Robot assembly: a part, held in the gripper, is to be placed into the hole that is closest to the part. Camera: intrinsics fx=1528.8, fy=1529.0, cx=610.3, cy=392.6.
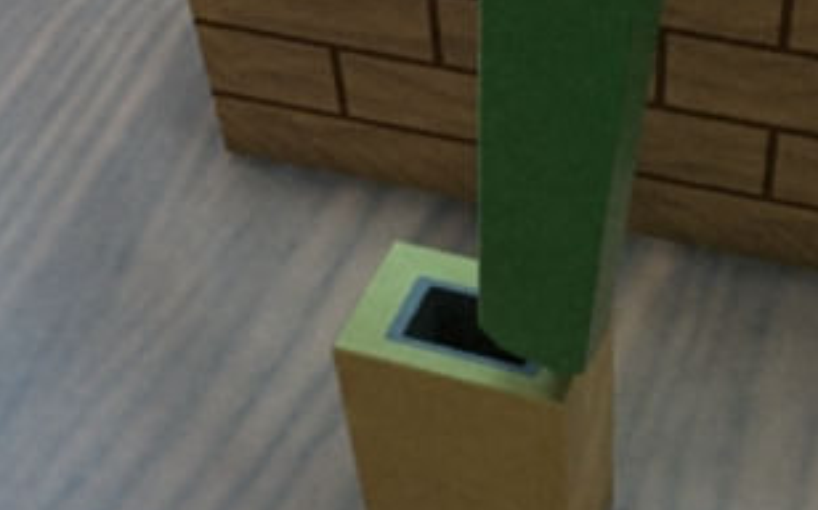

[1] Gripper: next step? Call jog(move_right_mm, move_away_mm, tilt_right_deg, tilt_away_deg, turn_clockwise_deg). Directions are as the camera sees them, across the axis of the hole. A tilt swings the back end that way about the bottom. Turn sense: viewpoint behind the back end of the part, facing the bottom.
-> jog(-6.8, 7.6, -3, 13, -8)

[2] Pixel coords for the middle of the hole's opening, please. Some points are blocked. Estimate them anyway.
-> (476, 324)

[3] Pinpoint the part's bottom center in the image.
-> (542, 339)

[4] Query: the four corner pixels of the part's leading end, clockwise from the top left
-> (512, 296), (598, 337), (572, 383), (484, 341)

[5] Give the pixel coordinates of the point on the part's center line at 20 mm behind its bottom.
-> (551, 233)

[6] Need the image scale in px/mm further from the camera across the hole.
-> 6.9

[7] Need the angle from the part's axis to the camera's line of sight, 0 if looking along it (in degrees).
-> 29

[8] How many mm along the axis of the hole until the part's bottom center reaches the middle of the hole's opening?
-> 5.5 mm

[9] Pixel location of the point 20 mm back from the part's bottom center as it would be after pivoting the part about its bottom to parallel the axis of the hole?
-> (535, 194)
